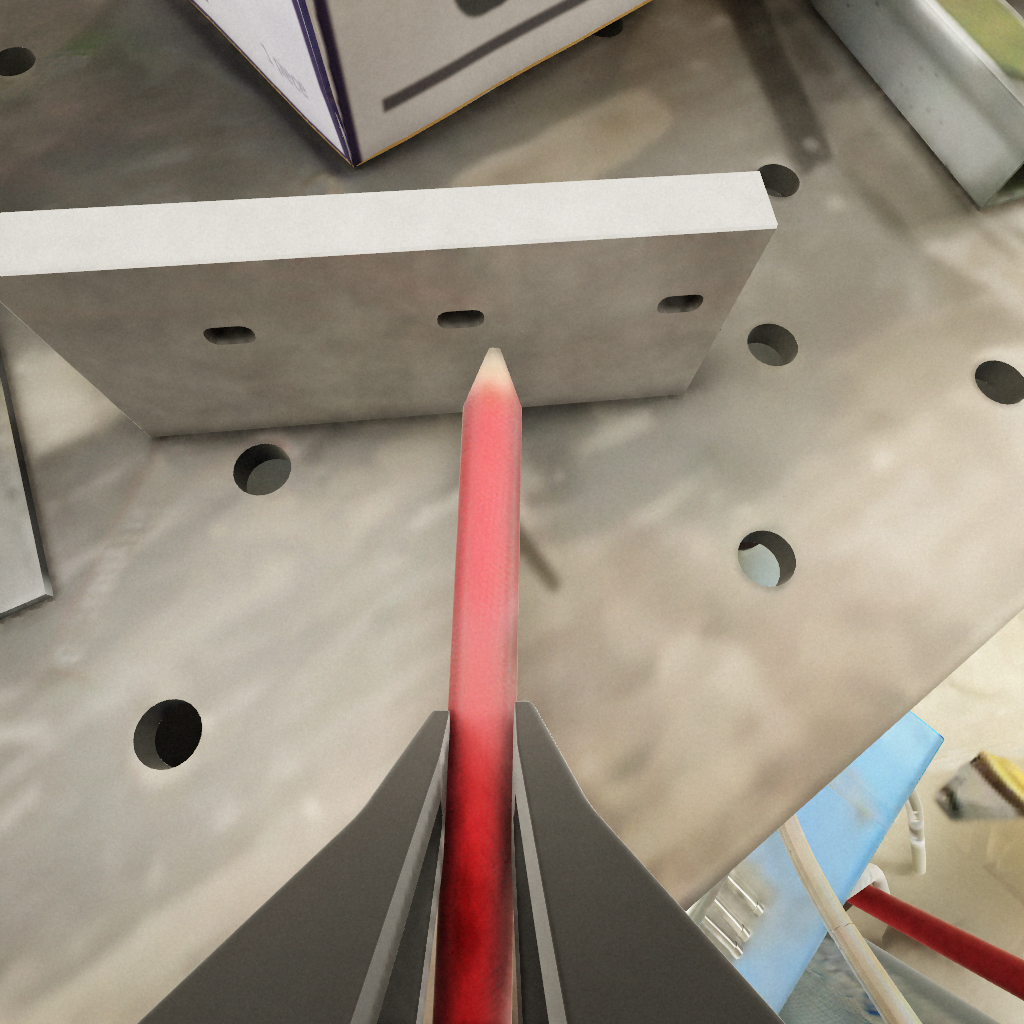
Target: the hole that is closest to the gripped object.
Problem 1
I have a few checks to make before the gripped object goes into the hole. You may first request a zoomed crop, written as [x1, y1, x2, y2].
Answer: [390, 270, 660, 540]
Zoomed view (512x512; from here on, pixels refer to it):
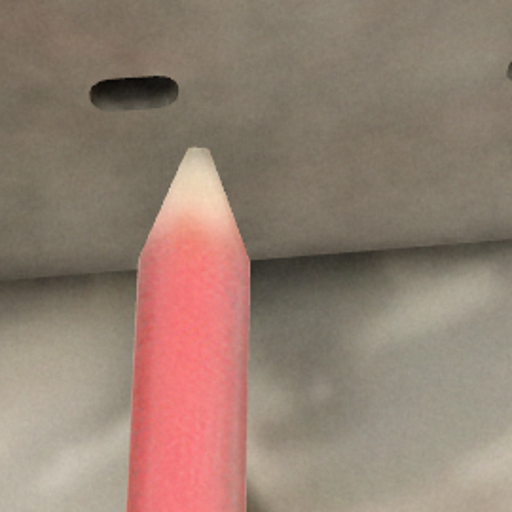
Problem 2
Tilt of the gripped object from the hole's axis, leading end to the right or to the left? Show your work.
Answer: Leading end at [198, 150]
30 mm back along its center line: [190, 385]
If it were straight, that would be at [225, 379]
The difference has a component of 35.7 px to the left
At about 9.06 px/mm, that's 35.7 / 9.06 = 3.9 mm
Its back end leans asin(3.9 / 30) = 7° that way, so its leading end points to the right
Answer: Right
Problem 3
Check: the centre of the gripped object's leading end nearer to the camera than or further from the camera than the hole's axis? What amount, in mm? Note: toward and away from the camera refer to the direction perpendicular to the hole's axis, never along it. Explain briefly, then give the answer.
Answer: Leading end at [198, 150], hole at [134, 94]
Gap along the axis ≈ 8.4 mm
Pushed straight in, it lands at [191, 92]
Its miss has a component of 4.6 px further from the camera
Scale that way ≈ 5.36 px/mm
Offset = 4.6 / 5.36 = 0.9 mm
Answer: Further, 0.9 mm
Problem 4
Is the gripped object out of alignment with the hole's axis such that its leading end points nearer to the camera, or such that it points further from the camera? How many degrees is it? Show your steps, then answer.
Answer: If it were straight, the gripped object would be seen about 55° from end-on
It's seen about 57° from end-on
Its back end leans 57 - 55 = 2° further from the camera, so its leading end points nearer to the camera
Answer: Nearer, 2°
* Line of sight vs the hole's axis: 52°
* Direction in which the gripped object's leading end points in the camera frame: [0.02, -0.95, 0.31]
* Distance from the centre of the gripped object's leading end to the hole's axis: 6.9 mm
